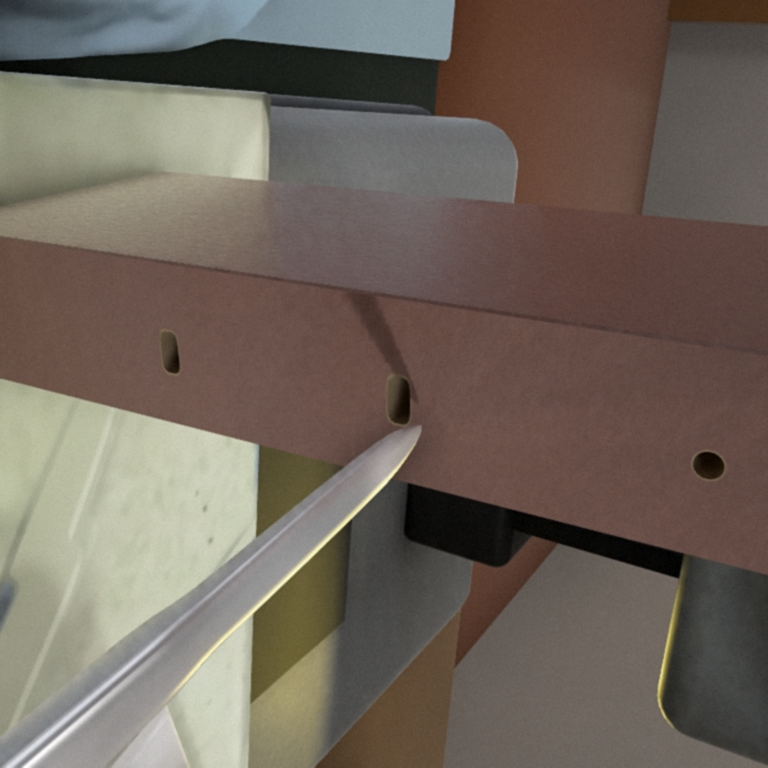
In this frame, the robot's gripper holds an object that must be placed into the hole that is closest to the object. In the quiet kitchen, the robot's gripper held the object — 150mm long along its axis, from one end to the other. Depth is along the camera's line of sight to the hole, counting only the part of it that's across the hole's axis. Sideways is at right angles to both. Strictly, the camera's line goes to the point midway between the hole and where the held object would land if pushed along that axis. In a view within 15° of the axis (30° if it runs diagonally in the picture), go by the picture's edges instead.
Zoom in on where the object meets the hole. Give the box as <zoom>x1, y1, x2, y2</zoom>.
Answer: <zoom>310, 320, 540, 550</zoom>
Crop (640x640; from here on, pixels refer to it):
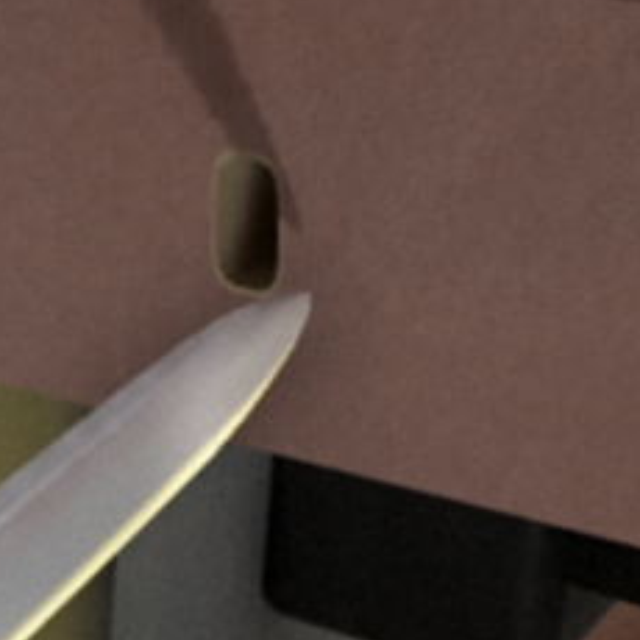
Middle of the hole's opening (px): [246, 224]
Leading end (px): [307, 301]
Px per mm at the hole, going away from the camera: 17.7
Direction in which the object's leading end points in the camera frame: [0.40, -0.28, 0.87]
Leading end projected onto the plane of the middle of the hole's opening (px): [332, 280]

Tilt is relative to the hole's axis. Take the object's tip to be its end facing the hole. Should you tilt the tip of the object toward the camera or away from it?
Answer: toward

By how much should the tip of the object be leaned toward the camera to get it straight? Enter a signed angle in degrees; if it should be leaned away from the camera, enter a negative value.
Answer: 7°

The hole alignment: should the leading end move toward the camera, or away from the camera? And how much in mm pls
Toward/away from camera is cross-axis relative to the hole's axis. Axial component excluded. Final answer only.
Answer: 2 mm away

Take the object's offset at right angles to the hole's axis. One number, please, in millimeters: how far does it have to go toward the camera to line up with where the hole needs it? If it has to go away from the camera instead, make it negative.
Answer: -2 mm
